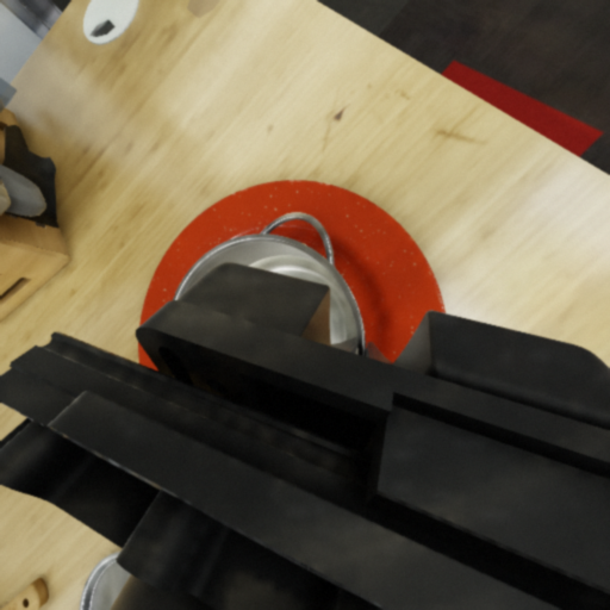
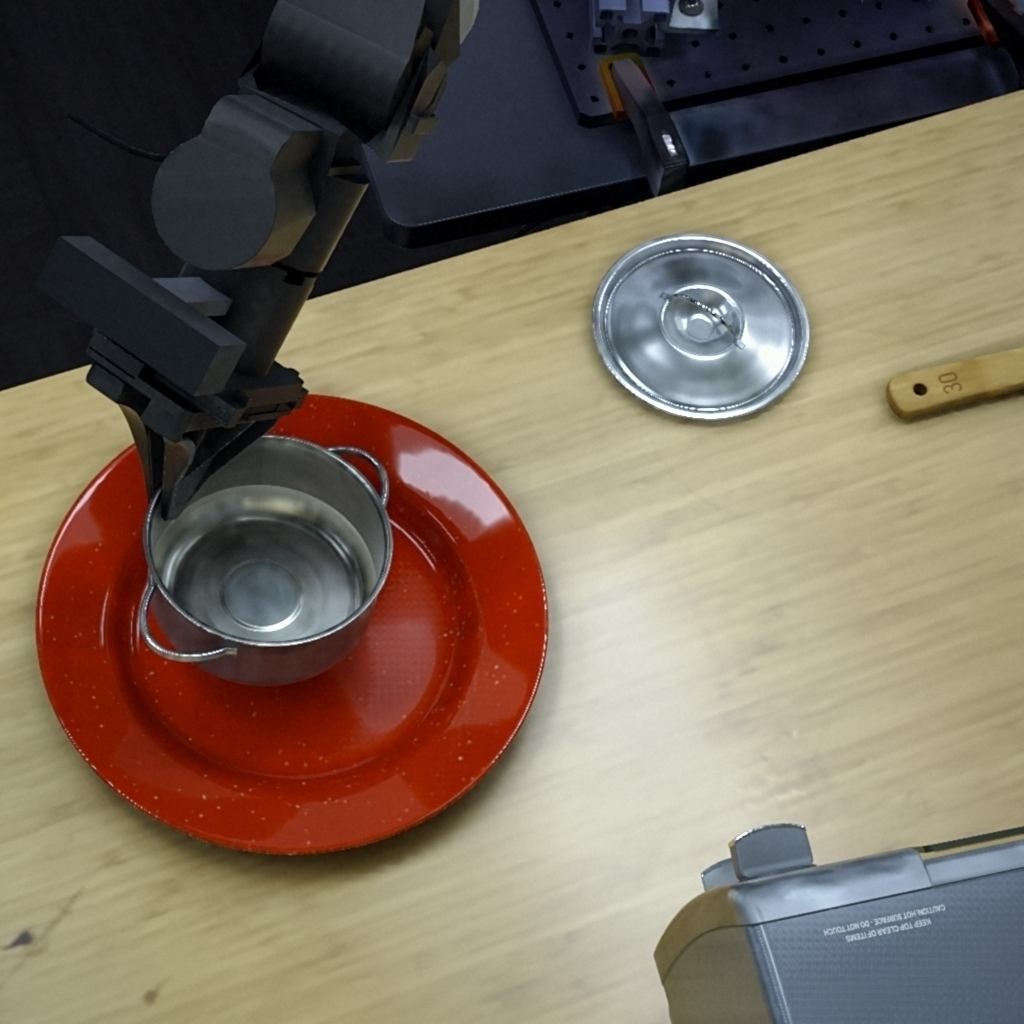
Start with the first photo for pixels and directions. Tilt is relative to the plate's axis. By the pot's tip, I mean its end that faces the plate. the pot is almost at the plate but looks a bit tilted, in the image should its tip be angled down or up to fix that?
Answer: its tip should be angled down.
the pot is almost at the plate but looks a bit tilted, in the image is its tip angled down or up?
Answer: its tip is angled up.
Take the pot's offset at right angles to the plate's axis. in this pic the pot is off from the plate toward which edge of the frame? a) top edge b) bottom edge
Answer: a
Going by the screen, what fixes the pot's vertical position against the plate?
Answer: Bring it lower
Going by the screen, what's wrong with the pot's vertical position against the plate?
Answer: It's high
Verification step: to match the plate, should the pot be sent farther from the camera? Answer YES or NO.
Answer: YES
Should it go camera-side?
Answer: No.
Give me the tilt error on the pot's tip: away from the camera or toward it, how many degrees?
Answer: Toward the camera, 2°
